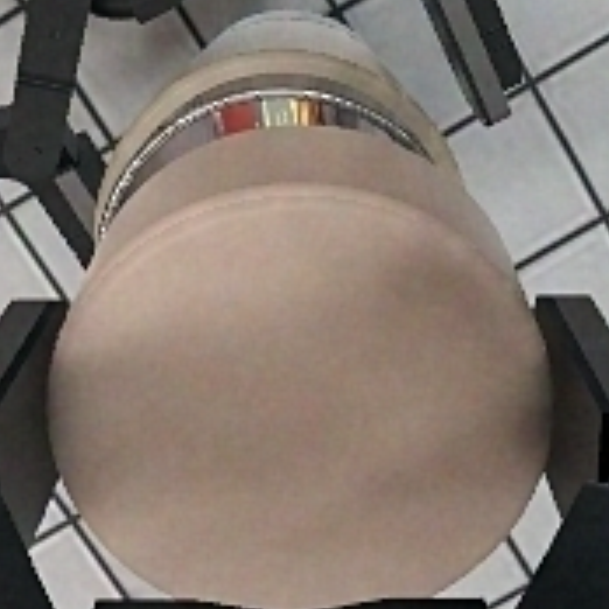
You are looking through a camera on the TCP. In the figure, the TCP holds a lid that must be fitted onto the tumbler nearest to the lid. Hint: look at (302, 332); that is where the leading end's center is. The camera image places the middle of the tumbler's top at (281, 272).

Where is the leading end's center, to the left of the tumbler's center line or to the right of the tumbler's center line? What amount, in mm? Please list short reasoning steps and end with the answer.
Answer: Leading end at (302, 332), tumbler at (281, 272)
Gap along the axis ≈ 7.8 mm
Pushed straight on, it lands at (301, 315)
Its miss has a component of 20.7 px right
Scale that way ≈ 6.62 px/mm
Offset = 20.7 / 6.62 = 3.1 mm
So: Right, 3.1 mm
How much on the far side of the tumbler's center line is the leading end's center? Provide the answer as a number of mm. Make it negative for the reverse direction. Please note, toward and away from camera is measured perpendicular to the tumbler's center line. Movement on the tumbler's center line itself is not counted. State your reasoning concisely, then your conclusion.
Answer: Leading end at (302, 332), tumbler at (281, 272)
Gap along the axis ≈ 7.8 mm
Pushed straight on, it lands at (301, 315)
Its miss has a component of 43.1 px to the far side
Scale that way ≈ 6.37 px/mm
Offset = 43.1 / 6.37 = 6.8 mm
So: 6.8
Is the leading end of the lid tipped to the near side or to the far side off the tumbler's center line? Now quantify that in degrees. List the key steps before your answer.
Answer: Leading end at (302, 332)
20 mm back along its center line: (300, 406)
If it were straight, that would be at (302, 384)
The difference has a component of 23.2 px to the far side
At about 7.39 px/mm, that's 23.2 / 7.39 = 3.1 mm
Its tail end leans asin(3.1 / 20) = 9° that way, so its leading end points to the near side
So: Near side, 9 deg
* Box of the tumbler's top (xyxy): [94, 85, 469, 448]
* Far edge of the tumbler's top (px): (279, 449)
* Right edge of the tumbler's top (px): (470, 274)
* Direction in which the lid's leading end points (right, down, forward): [0.00, -0.34, 0.94]
